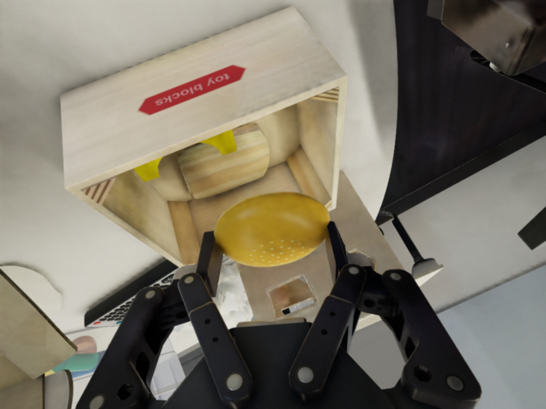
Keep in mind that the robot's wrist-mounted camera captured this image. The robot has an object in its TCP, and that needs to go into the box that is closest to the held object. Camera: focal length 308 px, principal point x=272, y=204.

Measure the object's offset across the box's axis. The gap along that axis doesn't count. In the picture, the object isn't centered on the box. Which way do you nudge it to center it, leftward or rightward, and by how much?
Leftward, 10.8 mm

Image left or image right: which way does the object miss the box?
Image right

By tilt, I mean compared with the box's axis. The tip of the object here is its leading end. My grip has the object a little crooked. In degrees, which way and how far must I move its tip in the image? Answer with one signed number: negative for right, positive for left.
11°

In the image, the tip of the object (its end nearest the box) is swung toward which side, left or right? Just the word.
right

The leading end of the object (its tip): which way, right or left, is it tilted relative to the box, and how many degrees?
Right, 11°

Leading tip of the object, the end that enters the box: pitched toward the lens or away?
Away

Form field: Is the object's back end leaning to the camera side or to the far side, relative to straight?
The back end leans 6° to the camera side.

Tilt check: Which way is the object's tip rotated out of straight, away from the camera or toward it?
The tip is rotated 6° away from the camera.

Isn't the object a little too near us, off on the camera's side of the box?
No

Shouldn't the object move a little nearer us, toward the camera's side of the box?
Yes

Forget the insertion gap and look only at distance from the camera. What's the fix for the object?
Move it toward the camera.
